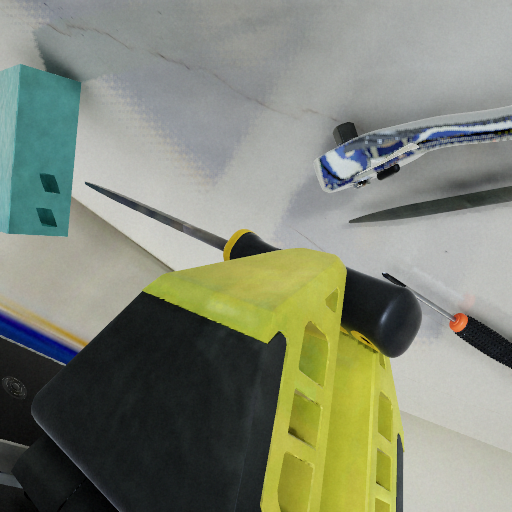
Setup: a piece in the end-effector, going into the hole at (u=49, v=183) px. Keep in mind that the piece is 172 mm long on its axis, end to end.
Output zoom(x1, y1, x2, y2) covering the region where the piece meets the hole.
zoom(30, 120, 140, 230)
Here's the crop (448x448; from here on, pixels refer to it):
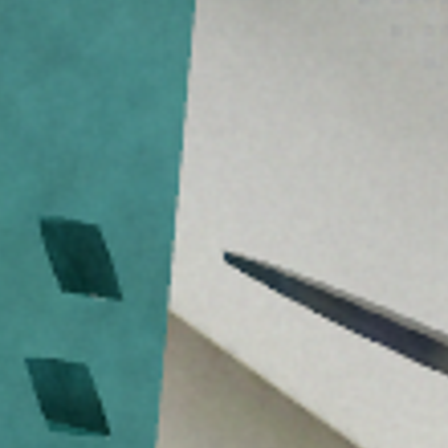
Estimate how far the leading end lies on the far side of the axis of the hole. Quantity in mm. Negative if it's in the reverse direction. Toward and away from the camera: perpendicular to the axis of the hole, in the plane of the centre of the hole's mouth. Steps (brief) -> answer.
Leading end at [228, 256], hole at [80, 258]
Gap along the axis ≈ 24.6 mm
Pushed straight in, it lands at [137, 247]
Its miss has a component of 57.3 px farther from the camera
Scale that way ≈ 8.13 px/mm
Offset = 57.3 / 8.13 = 7.0 mm
Final answer: 7.0
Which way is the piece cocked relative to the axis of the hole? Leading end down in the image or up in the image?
up
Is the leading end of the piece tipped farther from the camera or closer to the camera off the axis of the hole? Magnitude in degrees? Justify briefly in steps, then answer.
If it were straight, the piece would be seen about 26° from end-on
It's seen about 25° from end-on
Its rear end leans 26 - 25 = 1° closer to the camera, so its leading end points farther from the camera
Final answer: farther, 1°
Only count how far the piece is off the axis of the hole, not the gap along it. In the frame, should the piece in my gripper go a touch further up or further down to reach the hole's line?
down
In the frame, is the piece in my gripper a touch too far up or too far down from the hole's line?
up
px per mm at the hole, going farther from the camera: 8.3
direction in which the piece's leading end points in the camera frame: [-0.67, -0.30, 0.68]
